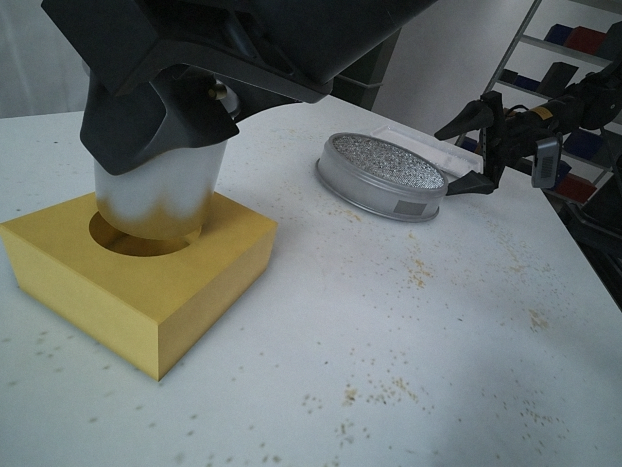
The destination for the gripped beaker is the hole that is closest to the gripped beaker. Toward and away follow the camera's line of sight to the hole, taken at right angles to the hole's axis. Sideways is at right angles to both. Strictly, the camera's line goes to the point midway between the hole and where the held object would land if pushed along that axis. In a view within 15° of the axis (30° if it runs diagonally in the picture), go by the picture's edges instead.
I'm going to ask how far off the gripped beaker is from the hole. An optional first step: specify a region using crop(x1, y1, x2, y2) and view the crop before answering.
crop(60, 80, 290, 310)
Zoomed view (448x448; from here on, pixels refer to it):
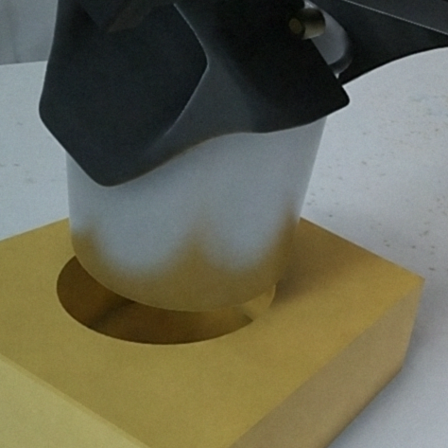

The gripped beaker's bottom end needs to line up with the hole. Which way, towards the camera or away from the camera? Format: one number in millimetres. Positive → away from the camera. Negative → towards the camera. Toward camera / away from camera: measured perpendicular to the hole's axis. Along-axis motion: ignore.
-0.8

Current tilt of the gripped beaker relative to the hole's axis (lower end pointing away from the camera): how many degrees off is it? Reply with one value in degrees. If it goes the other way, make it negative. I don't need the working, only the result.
5.9

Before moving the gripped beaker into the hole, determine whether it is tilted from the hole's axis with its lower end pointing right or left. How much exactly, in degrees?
5.1° left

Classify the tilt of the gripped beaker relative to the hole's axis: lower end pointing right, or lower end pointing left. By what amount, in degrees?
5.1° left

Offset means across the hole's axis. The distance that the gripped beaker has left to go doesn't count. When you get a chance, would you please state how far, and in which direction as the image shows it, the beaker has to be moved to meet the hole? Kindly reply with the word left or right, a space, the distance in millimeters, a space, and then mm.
left 4.0 mm

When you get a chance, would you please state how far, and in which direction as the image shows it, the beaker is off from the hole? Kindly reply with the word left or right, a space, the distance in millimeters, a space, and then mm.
right 4.0 mm

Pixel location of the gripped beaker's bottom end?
[187, 249]

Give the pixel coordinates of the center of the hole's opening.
[174, 280]

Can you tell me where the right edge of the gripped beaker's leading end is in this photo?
[282, 256]

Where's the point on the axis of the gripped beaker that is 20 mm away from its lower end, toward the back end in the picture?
[192, 199]

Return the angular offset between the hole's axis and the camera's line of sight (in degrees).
53.7

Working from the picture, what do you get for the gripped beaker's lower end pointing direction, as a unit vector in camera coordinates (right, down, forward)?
[-0.38, 0.72, 0.58]

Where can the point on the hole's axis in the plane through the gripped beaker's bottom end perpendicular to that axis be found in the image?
[173, 250]

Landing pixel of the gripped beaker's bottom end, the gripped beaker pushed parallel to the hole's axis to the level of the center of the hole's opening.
[187, 279]

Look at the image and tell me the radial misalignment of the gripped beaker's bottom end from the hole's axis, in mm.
4.1
